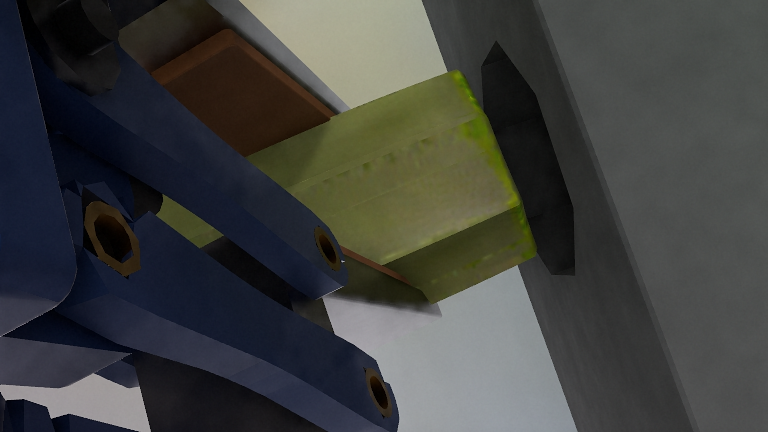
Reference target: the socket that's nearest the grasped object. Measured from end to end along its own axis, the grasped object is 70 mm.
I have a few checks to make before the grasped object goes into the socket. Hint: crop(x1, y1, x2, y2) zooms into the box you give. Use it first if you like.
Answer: crop(280, 20, 680, 420)
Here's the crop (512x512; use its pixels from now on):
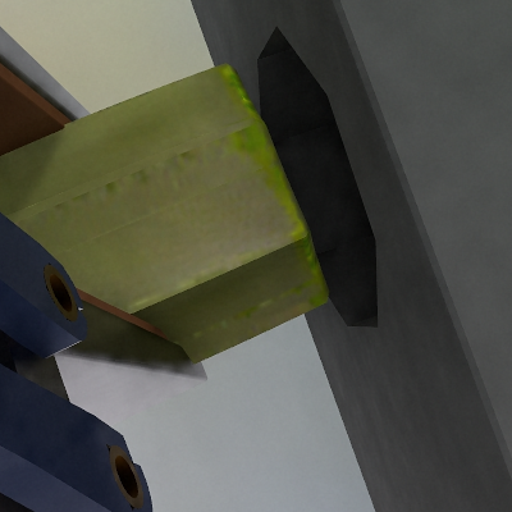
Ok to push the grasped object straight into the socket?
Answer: No. Tilt the grasped object's tail end 4 deg up in the image and 8 deg closer to the camera, pivoting on its leading end. Shift the grasped object 1.6 mm down in the image and 5.2 mm closer to the camera. Then push it straight in.
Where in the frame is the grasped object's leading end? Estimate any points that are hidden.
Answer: (278, 181)
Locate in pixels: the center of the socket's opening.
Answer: (311, 181)
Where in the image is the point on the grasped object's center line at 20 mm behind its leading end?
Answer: (155, 233)
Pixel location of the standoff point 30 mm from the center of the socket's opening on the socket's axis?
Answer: (115, 248)
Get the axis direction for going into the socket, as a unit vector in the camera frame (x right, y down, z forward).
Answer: [0.94, -0.32, 0.08]
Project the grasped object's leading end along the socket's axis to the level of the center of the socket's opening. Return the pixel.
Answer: (299, 174)
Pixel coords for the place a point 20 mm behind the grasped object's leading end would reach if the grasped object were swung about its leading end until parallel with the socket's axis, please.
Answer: (152, 224)
